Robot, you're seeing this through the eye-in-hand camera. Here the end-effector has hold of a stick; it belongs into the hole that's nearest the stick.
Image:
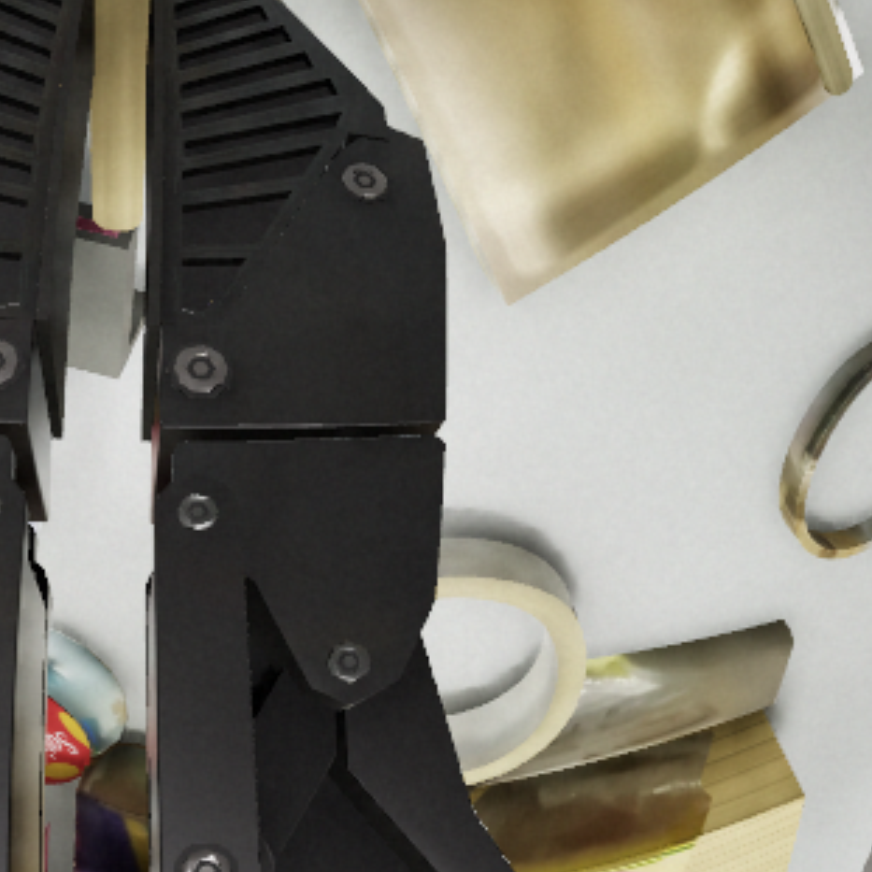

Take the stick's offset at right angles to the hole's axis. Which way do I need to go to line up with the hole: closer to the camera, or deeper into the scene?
Deeper into the scene.
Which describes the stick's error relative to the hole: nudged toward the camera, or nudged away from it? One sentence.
It's nudged toward the camera.
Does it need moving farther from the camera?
Yes.
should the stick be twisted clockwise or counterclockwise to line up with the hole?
clockwise
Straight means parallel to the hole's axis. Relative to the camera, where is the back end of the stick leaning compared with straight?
Toward the camera
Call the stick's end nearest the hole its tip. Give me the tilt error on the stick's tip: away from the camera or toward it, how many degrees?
Away from the camera, 4°
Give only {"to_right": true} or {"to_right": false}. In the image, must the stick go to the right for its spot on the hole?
{"to_right": false}
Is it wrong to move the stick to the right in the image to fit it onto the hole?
Yes
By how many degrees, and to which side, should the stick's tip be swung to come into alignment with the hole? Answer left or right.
2 degrees, left
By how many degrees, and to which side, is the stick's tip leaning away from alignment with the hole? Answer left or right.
2 degrees, right
